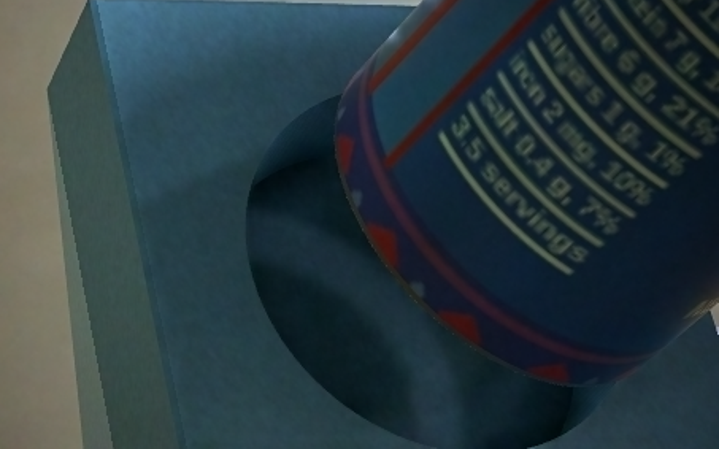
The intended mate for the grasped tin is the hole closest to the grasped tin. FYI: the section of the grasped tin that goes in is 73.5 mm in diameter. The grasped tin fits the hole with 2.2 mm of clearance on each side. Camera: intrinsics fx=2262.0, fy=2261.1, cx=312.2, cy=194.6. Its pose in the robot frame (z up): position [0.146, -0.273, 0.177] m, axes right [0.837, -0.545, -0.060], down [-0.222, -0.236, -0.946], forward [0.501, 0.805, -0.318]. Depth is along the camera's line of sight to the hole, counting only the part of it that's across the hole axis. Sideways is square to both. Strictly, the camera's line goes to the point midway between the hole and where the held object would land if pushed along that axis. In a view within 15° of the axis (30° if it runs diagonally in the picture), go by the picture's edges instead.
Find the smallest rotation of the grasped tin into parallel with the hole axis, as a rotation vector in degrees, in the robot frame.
[2, -12, -12]
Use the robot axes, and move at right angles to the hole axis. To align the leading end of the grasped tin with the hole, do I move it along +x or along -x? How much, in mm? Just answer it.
-x, 4 mm
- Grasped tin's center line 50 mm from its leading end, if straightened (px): (625, 64)
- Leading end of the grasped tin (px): (500, 216)
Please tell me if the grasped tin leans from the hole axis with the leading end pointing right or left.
Left
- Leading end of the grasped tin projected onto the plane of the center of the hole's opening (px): (462, 263)
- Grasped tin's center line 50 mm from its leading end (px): (679, 45)
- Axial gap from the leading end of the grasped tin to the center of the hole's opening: 17 mm
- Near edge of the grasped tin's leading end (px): (427, 317)
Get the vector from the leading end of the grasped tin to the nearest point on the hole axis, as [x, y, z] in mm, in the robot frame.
[-3.6, 0.9, 0.9]
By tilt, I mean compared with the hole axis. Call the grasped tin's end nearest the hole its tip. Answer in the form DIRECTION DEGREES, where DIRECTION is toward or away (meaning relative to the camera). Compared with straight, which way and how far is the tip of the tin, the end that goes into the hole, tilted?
toward 16
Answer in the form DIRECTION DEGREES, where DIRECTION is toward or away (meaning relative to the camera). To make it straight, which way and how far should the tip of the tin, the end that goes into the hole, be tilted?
away 16
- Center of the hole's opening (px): (443, 261)
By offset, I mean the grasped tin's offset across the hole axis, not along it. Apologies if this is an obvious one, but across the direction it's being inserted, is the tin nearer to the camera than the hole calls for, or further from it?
further
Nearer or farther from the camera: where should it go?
nearer
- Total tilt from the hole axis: 17°
